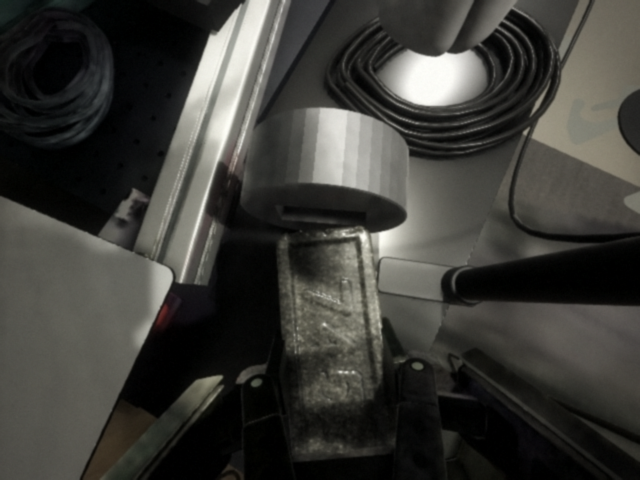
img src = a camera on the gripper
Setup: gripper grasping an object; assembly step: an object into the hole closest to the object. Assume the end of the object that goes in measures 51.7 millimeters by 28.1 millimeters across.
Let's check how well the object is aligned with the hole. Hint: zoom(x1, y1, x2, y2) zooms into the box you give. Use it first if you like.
zoom(130, 100, 510, 480)
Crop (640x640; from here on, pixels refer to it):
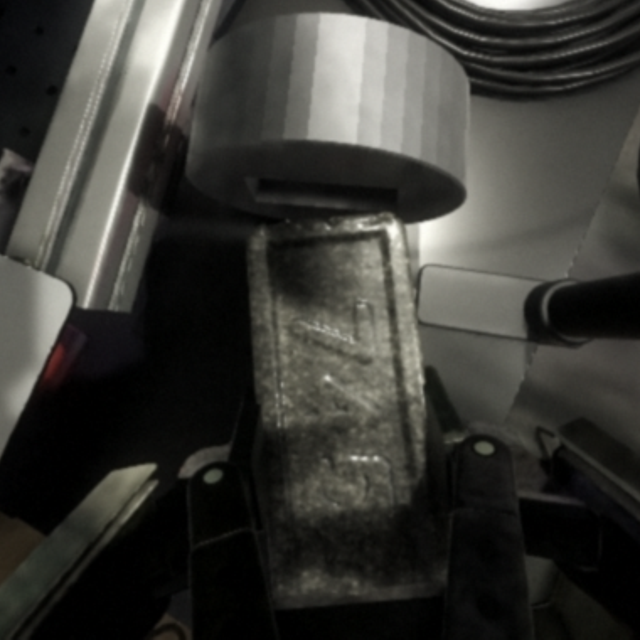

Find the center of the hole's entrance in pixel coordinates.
[324, 196]

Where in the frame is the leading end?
[323, 223]

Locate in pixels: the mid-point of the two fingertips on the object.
[342, 395]

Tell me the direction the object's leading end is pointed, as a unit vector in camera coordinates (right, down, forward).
[-0.10, -0.97, 0.20]

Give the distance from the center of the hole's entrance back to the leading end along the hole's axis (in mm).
8.9 mm

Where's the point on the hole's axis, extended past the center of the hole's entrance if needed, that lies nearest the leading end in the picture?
[322, 221]

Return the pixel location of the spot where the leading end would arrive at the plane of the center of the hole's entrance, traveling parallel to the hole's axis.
[326, 197]

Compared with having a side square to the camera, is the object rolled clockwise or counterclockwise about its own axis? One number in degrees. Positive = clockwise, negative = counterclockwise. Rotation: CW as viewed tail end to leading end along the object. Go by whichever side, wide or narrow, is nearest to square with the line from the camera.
-1

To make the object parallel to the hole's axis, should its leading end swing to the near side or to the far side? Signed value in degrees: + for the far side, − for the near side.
0

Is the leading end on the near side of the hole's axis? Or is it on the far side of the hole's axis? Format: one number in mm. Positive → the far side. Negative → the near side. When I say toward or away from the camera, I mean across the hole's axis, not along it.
2.0

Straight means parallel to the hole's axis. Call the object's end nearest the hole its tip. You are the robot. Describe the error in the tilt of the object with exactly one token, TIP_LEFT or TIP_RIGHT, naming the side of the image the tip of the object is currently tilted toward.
TIP_LEFT

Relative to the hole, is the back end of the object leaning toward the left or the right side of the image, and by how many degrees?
Toward the right side, 11 degrees
